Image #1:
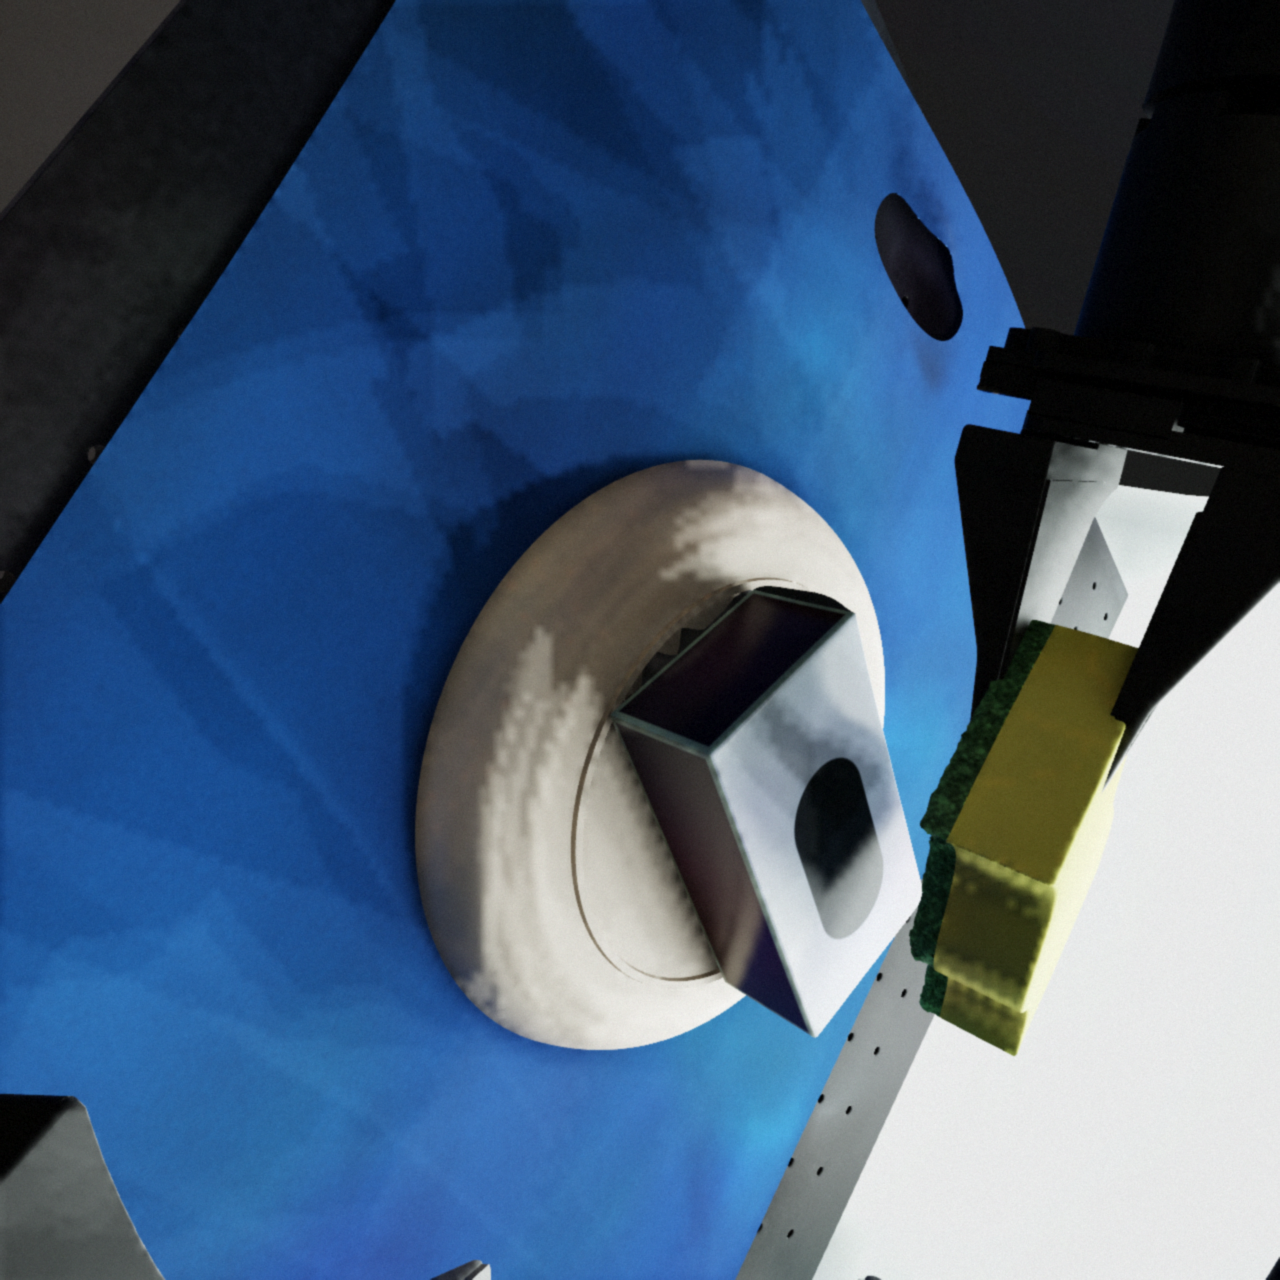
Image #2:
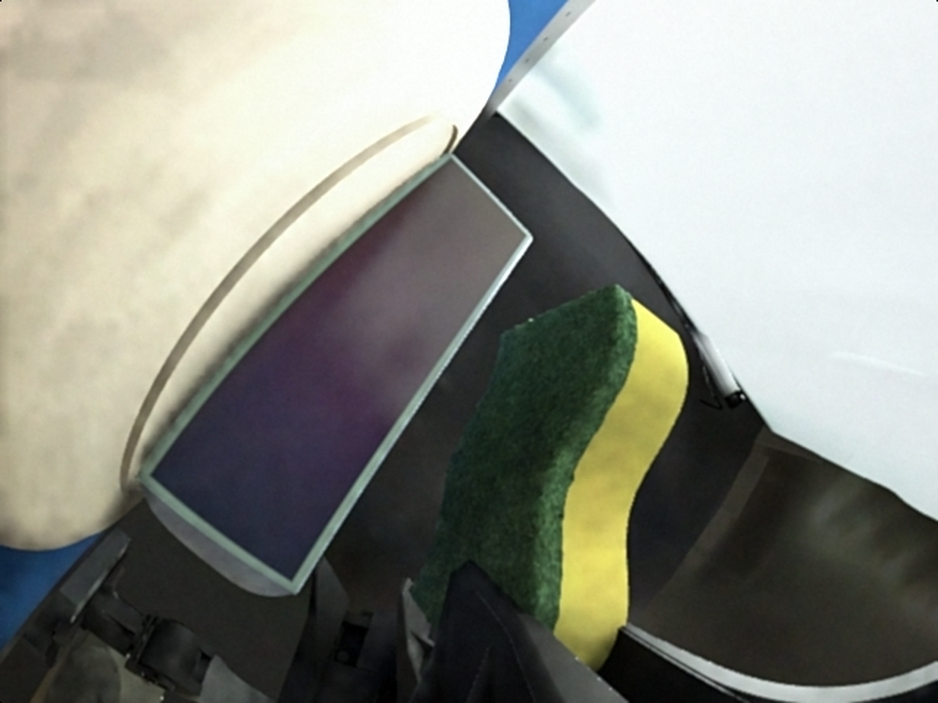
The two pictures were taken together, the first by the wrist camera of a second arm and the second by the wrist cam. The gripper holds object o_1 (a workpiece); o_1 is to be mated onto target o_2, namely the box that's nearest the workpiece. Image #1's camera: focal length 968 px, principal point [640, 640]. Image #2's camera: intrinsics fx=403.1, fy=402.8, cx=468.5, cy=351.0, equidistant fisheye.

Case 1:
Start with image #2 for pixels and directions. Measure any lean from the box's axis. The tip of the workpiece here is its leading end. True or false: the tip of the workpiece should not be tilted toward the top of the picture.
False

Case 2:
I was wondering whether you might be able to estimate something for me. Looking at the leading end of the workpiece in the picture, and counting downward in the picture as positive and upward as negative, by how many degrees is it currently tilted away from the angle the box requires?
+15°

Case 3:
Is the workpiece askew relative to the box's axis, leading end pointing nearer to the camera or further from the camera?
further

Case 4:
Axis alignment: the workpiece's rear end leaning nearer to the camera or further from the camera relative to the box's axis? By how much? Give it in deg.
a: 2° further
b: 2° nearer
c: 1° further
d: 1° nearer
b

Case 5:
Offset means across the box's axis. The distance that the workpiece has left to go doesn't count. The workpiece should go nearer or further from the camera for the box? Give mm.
Further, 19 mm.

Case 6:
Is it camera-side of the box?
Yes.

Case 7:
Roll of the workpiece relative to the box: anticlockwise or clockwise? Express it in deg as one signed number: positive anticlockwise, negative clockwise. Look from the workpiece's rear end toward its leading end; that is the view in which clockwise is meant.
+7

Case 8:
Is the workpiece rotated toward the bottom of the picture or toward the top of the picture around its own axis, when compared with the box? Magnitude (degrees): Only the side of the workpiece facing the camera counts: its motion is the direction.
7° down

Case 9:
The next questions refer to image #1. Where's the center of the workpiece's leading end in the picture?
[965, 821]

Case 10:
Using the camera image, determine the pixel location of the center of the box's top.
[835, 838]

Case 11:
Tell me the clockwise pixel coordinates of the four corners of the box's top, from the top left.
[709, 755], [859, 610], [927, 898], [815, 1041]

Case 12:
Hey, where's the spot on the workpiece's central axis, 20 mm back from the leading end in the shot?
[1041, 852]

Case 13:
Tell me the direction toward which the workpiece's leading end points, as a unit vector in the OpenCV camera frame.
[-0.80, -0.30, 0.51]

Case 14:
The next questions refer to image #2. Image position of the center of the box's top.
[392, 395]

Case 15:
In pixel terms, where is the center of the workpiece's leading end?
[494, 464]

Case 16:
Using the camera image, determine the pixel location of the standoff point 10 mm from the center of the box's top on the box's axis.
[417, 416]

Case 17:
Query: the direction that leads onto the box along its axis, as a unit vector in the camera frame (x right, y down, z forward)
[-0.70, -0.66, -0.28]

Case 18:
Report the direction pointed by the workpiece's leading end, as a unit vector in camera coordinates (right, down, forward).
[-0.85, -0.44, -0.28]

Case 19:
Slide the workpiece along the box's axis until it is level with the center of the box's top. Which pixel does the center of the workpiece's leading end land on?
[412, 396]

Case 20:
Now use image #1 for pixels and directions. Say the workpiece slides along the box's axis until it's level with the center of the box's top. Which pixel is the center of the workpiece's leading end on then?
[870, 785]

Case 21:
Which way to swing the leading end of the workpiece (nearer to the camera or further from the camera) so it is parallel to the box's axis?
further

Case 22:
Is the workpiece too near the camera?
No

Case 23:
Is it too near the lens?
No
